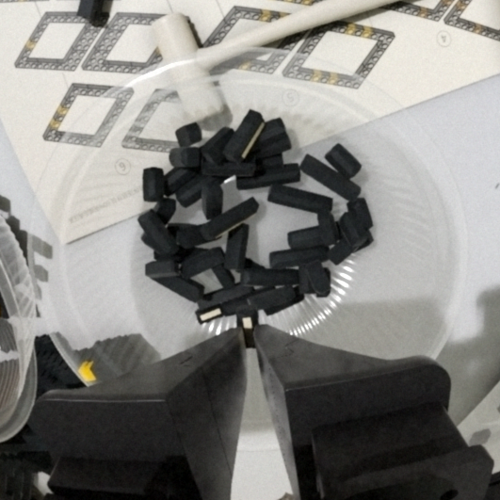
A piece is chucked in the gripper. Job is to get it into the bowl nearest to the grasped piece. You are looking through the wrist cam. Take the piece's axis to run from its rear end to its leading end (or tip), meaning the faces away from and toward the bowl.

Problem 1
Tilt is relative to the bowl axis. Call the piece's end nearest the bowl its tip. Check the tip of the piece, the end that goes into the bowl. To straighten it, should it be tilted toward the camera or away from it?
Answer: Toward the camera
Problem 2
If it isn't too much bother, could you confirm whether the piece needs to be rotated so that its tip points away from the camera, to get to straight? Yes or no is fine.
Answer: No
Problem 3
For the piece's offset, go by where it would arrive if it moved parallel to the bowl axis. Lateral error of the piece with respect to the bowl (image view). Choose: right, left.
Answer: Right
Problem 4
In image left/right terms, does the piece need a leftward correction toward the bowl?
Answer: Yes
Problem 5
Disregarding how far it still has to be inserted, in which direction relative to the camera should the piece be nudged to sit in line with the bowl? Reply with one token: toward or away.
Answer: toward
